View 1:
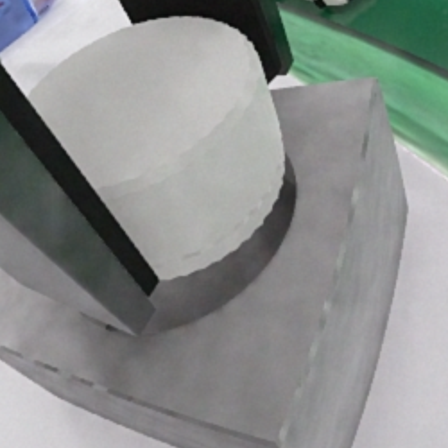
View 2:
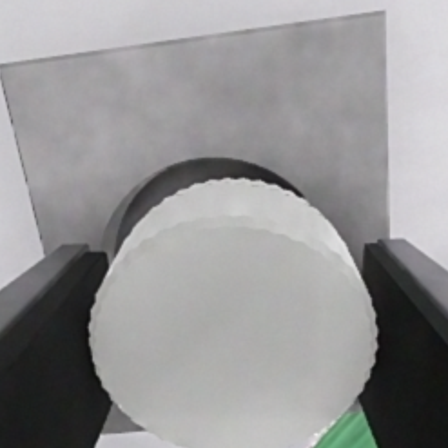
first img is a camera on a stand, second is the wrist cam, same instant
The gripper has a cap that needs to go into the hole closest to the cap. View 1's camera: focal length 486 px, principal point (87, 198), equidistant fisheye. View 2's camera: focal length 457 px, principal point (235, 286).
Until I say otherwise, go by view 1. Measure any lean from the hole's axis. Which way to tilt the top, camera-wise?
Away from the camera.
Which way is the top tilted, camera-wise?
Toward the camera.
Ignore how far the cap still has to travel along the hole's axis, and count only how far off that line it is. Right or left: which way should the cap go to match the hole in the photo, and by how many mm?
Left, 3.0 mm
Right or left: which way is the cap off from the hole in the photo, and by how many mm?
Right, 3.0 mm
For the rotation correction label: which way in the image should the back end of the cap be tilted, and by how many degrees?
Left, 6.0°
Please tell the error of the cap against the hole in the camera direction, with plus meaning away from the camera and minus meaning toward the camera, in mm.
+1.8 mm
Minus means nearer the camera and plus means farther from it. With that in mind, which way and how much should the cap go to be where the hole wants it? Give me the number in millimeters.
-1.8 mm
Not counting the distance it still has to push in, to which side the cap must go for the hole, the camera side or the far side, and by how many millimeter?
To the camera side, 1.8 mm.
